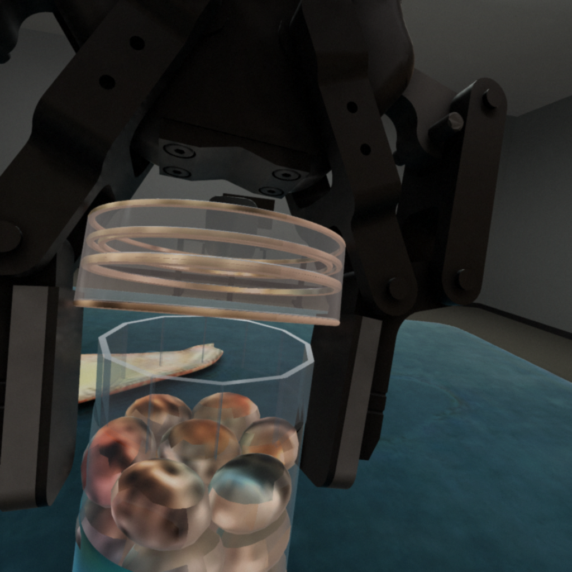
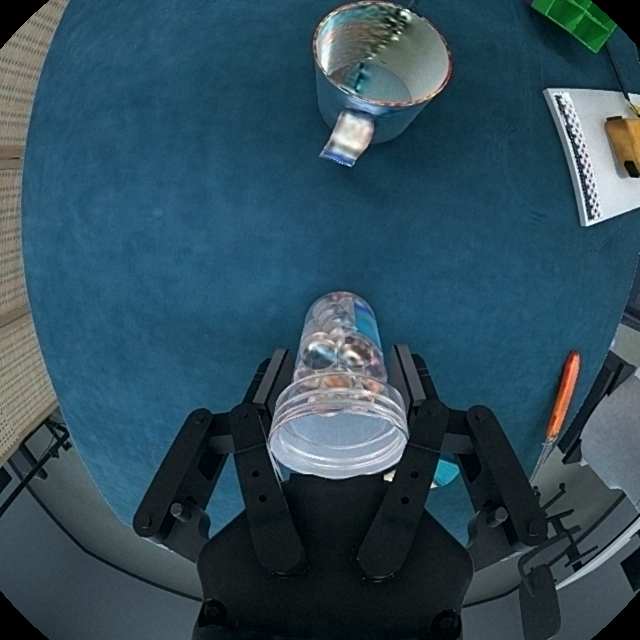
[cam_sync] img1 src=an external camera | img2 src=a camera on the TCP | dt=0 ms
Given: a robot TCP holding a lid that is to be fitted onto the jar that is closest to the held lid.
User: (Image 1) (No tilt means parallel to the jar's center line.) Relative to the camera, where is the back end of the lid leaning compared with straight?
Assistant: Away from the camera
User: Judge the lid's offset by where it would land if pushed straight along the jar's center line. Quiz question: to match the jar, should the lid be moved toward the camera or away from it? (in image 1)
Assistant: Away from it
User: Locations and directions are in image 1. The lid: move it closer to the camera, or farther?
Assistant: Farther
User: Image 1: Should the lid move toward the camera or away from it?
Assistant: away
